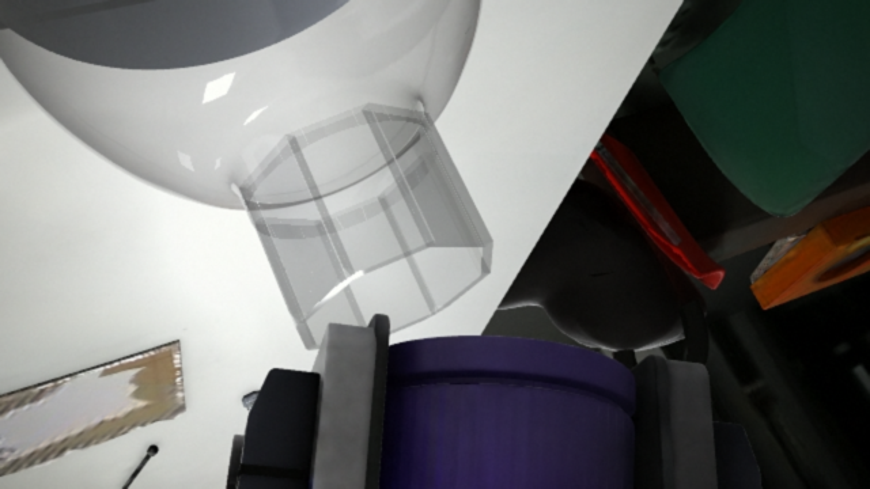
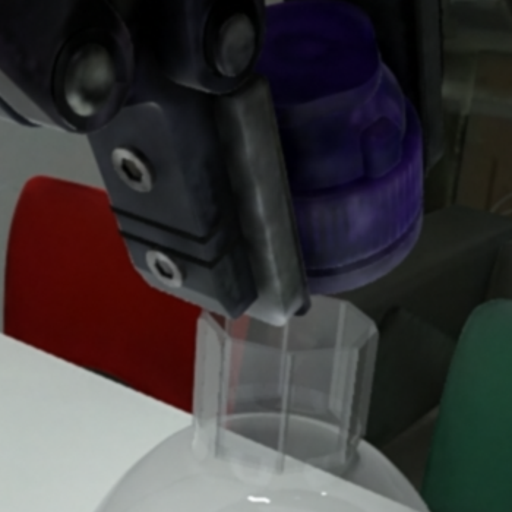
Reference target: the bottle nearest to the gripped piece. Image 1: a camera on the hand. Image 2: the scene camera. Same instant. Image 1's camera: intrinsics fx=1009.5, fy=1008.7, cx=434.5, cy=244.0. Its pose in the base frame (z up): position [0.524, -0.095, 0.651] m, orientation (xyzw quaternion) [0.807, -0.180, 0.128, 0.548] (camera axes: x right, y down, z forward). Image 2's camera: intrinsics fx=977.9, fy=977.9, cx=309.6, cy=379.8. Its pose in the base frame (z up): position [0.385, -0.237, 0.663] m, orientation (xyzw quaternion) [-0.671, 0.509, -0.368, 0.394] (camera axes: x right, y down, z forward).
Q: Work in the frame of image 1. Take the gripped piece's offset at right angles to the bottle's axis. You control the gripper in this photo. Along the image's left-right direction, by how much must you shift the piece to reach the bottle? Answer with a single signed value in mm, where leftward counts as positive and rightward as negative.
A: +7 mm
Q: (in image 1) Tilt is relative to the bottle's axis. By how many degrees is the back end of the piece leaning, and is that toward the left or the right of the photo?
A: 27°, toward the left.
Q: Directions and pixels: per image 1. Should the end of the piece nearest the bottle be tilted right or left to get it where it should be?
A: left
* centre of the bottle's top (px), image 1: [398, 297]
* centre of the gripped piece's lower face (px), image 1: [496, 375]
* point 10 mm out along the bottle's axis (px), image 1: [431, 371]
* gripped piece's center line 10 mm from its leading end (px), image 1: [492, 461]
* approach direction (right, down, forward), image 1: [-0.40, -0.84, 0.37]
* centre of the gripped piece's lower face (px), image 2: [312, 219]
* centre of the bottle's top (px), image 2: [290, 318]
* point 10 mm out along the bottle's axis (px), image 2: [296, 254]
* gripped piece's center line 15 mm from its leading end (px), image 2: [305, 136]
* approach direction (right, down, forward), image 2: [-0.09, 0.90, 0.42]
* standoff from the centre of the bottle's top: 14 mm
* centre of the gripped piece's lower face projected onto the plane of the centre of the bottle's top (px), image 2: [304, 305]
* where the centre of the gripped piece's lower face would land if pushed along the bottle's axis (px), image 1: [448, 276]
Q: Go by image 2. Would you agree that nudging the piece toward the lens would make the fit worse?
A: No
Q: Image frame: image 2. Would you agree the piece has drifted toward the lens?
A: No
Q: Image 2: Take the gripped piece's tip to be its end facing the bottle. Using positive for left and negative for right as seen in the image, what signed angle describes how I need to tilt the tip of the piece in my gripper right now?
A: 8°
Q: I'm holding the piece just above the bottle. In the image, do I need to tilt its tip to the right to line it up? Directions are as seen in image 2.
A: No
